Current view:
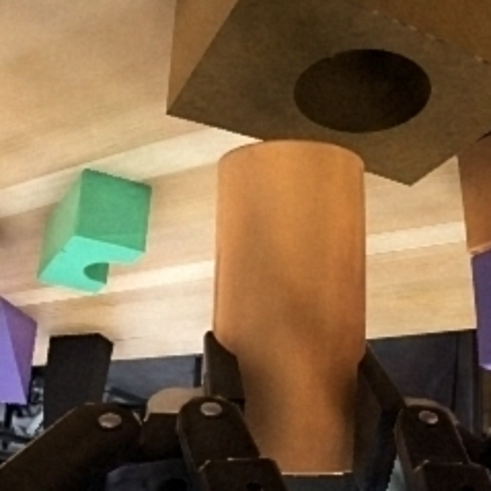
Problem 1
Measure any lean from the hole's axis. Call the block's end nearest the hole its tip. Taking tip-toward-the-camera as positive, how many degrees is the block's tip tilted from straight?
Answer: 12 degrees

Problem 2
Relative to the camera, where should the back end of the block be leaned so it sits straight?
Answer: Toward the camera

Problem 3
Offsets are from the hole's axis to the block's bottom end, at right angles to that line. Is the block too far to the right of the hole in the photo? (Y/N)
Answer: N
